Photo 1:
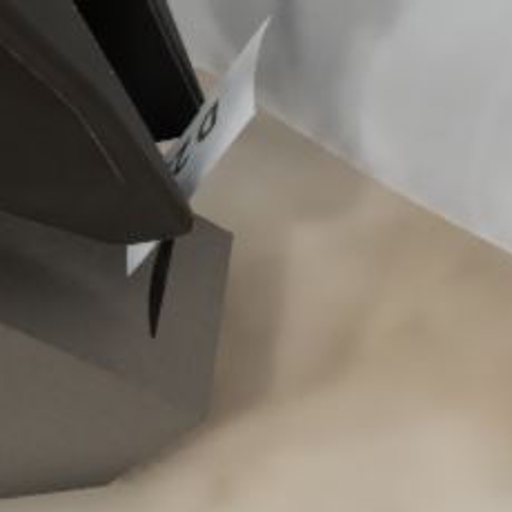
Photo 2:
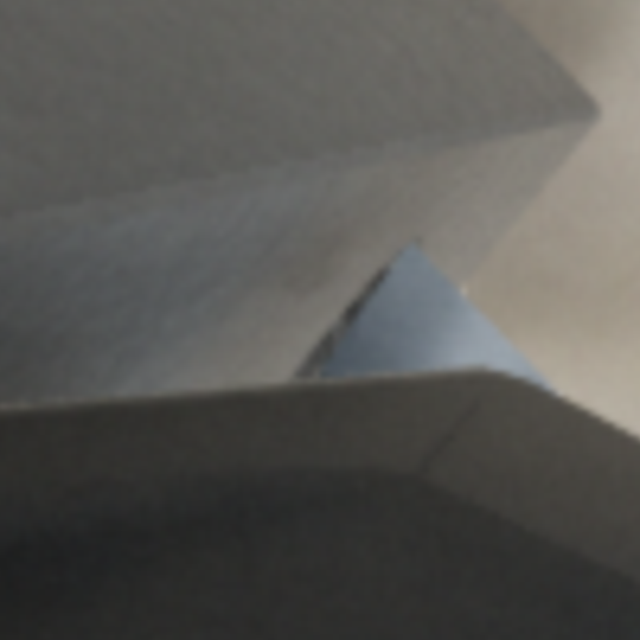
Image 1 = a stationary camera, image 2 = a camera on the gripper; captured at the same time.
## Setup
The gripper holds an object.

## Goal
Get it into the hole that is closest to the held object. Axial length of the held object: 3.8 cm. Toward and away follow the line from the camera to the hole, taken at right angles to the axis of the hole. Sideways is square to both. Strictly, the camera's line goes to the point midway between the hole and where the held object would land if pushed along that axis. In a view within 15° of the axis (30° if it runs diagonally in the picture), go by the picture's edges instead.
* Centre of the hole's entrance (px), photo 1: (158, 281)
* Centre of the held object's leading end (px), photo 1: (130, 227)
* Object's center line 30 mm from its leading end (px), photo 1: (228, 98)
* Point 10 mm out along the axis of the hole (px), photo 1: (195, 250)
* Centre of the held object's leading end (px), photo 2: (288, 401)
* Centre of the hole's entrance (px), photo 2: (292, 388)
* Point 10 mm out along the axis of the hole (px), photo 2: (438, 550)
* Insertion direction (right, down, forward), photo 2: [-0.68, -0.71, 0.18]
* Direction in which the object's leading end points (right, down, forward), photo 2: [-0.63, -0.72, 0.29]
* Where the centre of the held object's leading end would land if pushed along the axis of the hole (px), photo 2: (247, 356)
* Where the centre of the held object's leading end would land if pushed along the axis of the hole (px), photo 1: (121, 236)
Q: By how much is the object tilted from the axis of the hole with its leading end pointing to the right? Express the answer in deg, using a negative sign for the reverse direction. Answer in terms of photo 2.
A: 3
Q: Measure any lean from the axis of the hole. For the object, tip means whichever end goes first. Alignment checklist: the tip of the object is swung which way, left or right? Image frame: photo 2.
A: right
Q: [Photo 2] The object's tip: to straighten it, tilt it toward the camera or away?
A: Toward, by 6°.
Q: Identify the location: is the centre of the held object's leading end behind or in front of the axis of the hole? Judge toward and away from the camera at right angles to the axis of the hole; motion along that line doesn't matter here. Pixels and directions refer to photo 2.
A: In front
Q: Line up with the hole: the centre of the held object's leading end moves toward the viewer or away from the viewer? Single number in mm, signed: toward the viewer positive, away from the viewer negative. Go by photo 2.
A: -8.3
